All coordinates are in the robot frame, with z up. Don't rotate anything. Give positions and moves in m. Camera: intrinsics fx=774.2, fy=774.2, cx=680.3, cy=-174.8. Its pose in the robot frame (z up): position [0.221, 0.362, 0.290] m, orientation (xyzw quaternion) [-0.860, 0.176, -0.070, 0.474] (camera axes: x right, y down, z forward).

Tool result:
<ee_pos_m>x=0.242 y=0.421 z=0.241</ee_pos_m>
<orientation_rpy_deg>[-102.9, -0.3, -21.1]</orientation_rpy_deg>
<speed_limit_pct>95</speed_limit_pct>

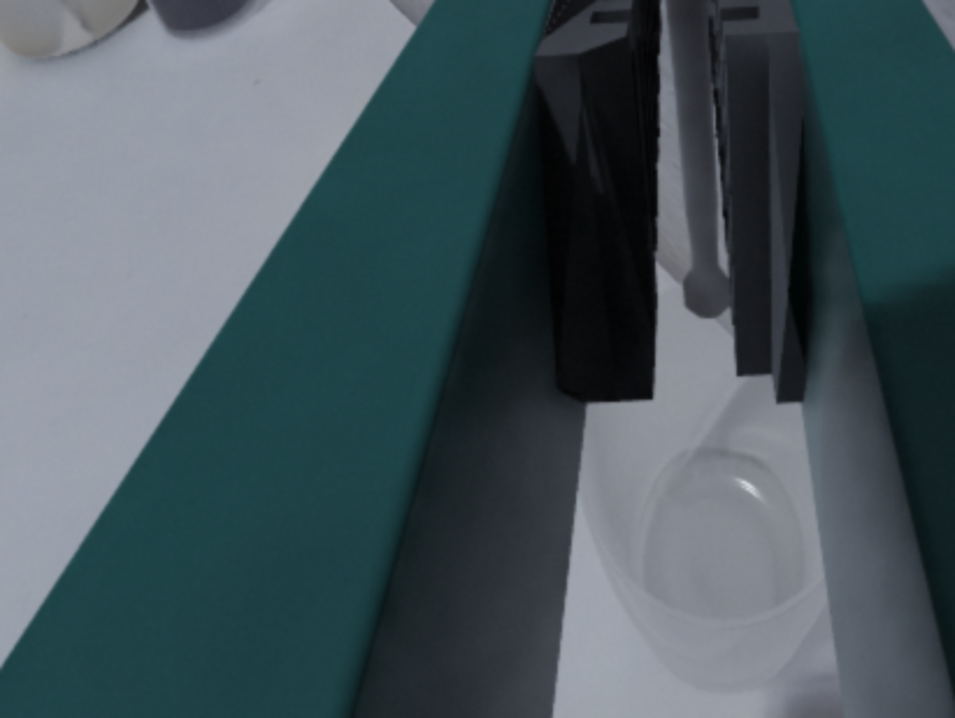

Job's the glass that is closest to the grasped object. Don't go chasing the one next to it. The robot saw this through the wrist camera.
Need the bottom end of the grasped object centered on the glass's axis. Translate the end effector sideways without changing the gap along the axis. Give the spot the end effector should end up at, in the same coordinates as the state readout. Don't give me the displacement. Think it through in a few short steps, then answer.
Now at x=0.242 y=0.421 z=0.241
Move by x=0.003 y=0.005 z=0.000
x: 0.242 + 0.003 = 0.245
y: 0.421 + 0.005 = 0.426
z: 0.241 + 0.000 = 0.241
So: x=0.245 y=0.426 z=0.241
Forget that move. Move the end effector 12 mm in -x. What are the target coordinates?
x=0.230 y=0.421 z=0.241
